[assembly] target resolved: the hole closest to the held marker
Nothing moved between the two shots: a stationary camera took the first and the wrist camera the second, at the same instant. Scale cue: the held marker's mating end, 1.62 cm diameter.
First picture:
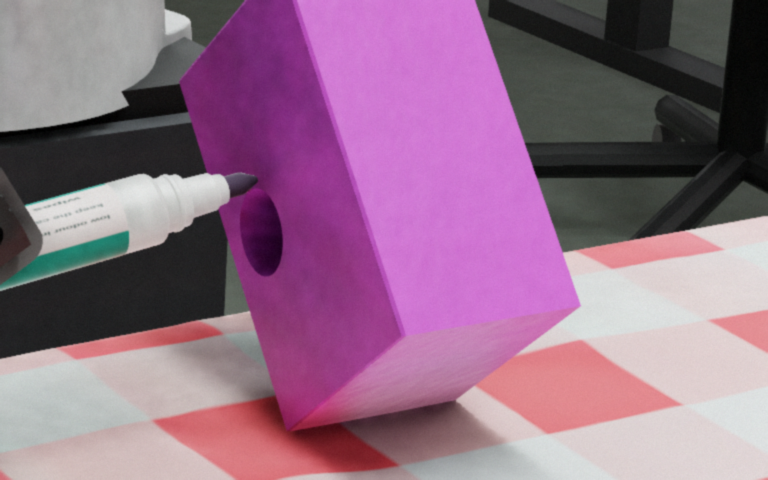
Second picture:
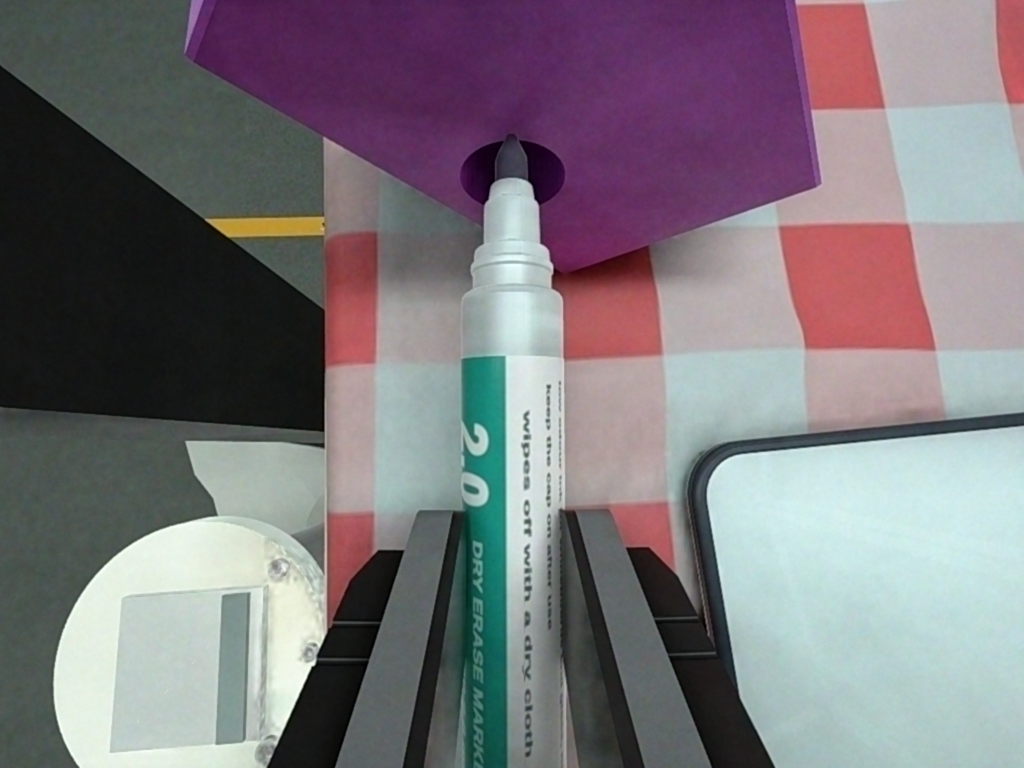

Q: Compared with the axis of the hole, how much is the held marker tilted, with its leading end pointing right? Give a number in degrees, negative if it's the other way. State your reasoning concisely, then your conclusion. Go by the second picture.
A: Leading end at (511, 135)
50 mm back along its center line: (512, 446)
If it were straight, that would be at (515, 450)
The difference has a component of 2.7 px left
At about 6.64 px/mm, that's 2.7 / 6.64 = 0.4 mm
Its tail end leans asin(0.4 / 50) = 0° that way
=> 0
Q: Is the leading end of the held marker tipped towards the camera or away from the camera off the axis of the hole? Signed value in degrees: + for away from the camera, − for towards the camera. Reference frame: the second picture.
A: -8
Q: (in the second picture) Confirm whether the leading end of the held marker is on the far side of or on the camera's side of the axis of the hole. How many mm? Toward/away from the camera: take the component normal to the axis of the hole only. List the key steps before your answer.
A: The second picture: leading end at (511, 135), hole at (512, 179)
The first picture: leading end at (256, 179), hole at (261, 232)
Let g be the gap along the axis, d the offset away from the second picture's camera, and s the offset to the right in the second picture
s ≈ -0.1 mm
In the second picture it looks -6.4 mm out along the axis: 0.81 g + 0.59 d = -6.4
In the first picture it looks -12.1 mm across the axis (down is positive): 0.93 d + 0.36 s = -12.1
Solving: g = 1.5 mm, d = -13.0 mm
=> 13.0 mm to the camera's side
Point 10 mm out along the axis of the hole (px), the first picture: (222, 238)
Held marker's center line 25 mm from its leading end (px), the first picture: (157, 206)
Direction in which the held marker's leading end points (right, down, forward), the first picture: [0.86, -0.26, 0.45]
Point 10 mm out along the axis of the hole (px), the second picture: (513, 227)
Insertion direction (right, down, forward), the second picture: [-0.01, -0.99, 0.15]
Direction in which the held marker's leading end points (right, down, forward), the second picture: [0.00, -1.00, 0.01]
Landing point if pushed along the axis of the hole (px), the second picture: (511, 126)
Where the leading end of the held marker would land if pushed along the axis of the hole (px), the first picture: (262, 178)
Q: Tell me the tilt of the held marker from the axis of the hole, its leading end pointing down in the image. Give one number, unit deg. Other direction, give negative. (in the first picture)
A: -8
